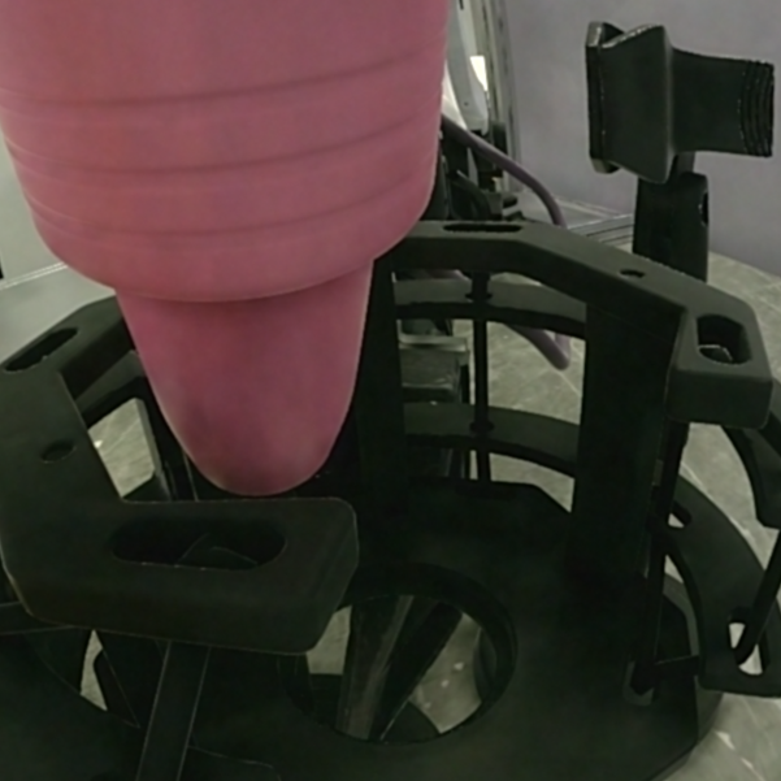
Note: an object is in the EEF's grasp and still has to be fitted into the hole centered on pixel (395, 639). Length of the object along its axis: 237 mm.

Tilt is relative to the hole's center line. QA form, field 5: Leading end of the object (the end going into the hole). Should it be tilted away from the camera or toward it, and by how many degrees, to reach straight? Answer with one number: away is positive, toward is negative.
-21°
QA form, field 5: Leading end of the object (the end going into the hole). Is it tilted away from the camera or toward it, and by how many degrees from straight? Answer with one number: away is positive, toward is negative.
21°
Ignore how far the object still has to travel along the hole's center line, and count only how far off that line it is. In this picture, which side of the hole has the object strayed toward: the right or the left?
It has strayed toward the left.
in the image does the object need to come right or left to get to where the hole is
right
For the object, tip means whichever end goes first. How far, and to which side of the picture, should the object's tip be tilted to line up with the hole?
5° to the right
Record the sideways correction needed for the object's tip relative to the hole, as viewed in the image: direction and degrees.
Right, 5°
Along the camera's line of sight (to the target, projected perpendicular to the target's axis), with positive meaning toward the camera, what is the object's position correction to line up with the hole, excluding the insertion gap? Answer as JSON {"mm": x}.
{"mm": 8}
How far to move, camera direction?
8 mm toward the camera.
